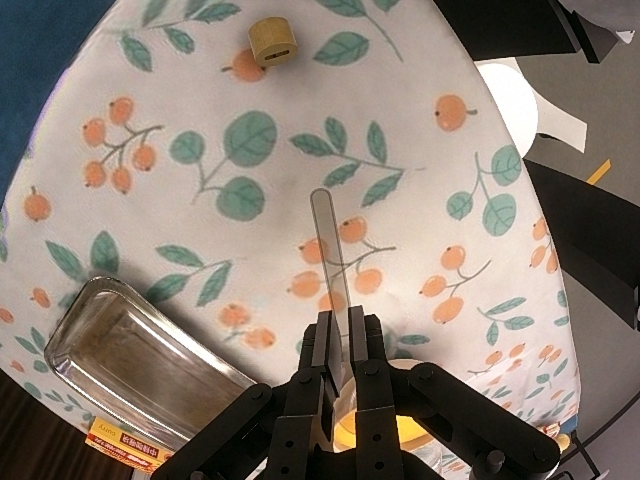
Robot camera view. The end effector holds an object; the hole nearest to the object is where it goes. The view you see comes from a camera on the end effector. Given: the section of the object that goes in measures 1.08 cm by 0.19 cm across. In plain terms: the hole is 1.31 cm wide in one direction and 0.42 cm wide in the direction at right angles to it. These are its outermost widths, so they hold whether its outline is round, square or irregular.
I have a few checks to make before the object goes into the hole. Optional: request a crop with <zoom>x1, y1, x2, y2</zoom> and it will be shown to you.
<zoom>150, 30, 420, 300</zoom>
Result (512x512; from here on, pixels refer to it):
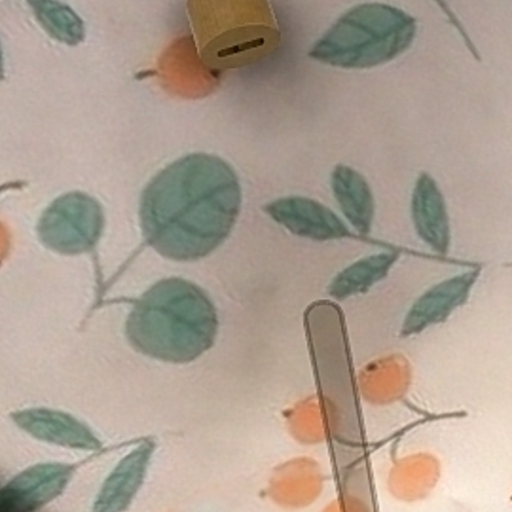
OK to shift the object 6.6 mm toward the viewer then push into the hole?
No. Swing the object's tail end 6 deg to the right and 7 deg away from the viewer, pivoting on its leading end. Turn it 8 deg anticlockwise, as seen from its tail end. Then make that move, and guide it straight in.
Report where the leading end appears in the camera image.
(320, 299)
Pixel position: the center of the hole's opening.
(240, 47)
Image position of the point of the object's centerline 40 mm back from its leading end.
(348, 453)
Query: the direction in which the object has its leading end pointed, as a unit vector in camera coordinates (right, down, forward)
[-0.18, -0.98, 0.04]
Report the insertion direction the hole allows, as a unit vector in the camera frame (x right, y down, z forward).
[-0.29, -0.95, -0.08]
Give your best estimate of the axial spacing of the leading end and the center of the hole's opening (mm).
72.2 mm
